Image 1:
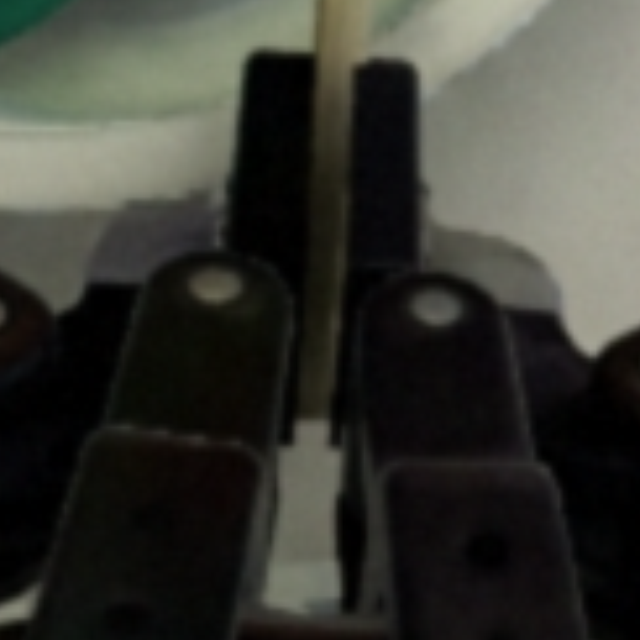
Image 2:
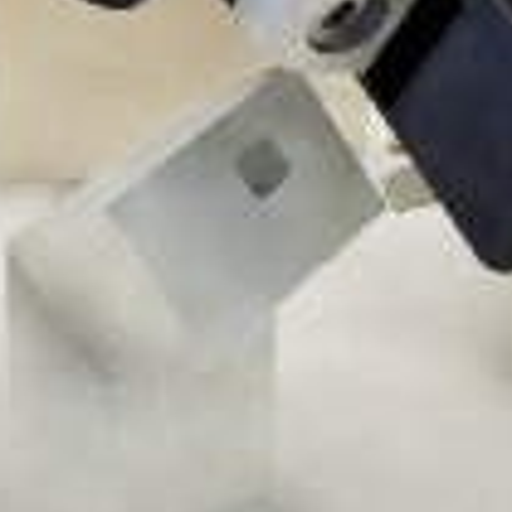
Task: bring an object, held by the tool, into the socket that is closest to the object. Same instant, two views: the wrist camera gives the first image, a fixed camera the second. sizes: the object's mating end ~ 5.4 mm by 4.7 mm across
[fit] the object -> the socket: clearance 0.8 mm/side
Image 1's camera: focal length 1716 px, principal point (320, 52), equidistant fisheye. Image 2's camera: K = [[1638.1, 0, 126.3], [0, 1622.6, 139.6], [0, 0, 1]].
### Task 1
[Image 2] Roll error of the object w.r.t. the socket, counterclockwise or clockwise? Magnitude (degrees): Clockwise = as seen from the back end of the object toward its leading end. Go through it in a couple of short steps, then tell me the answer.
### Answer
Across its leading end, its midline runs from (392, 170) to (407, 207)
Matched to the socket, that would run from (389, 172) to (410, 206)
So it's rolled about 12° clockwise
=> Clockwise, 12 degrees
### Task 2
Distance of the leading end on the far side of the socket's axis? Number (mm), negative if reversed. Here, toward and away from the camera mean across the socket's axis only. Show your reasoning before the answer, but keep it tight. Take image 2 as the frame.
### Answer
Image 2: leading end at (400, 189), socket at (263, 167)
Image 1: leading end at (309, 416), socket at (339, 610)
Let g be the gap along the axis, d the offset away from image 2's camera, and s the offset downward in image 2
s ≈ 7.3 mm
In image 2 it looks 13.8 mm out along the axis: 0.59 g + 0.81 d - 0.02 s = 13.8
In image 1 it looks 19.5 mm out along the axis: 0.94 g - 0.05 d + 0.34 s = 19.5
Solving: g = 18.3 mm, d = 3.9 mm
=> 3.9
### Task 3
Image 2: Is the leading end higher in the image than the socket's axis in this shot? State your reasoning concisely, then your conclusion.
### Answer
Leading end at (400, 189), socket at (263, 167)
Gap along the axis ≈ 18.4 mm
Pushed straight in, it lands at (305, 215)
Its miss has a component of 59.2 px down in the image
Scale that way ≈ 8.15 px/mm
Offset = 59.2 / 8.15 = 7.3 mm
=> No
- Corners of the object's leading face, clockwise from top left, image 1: (279, 410), (329, 412), (340, 422), (288, 421)
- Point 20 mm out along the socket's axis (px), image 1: (357, 420)
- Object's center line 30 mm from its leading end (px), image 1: (334, 125)
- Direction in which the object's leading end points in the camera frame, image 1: [-0.08, 1.00, 0.01]
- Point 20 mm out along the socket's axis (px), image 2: (363, 133)
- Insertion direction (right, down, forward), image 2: [-0.49, 0.21, 0.85]
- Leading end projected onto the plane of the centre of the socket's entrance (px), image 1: (294, 584)
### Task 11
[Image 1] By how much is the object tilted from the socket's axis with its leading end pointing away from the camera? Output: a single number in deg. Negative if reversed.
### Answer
-1
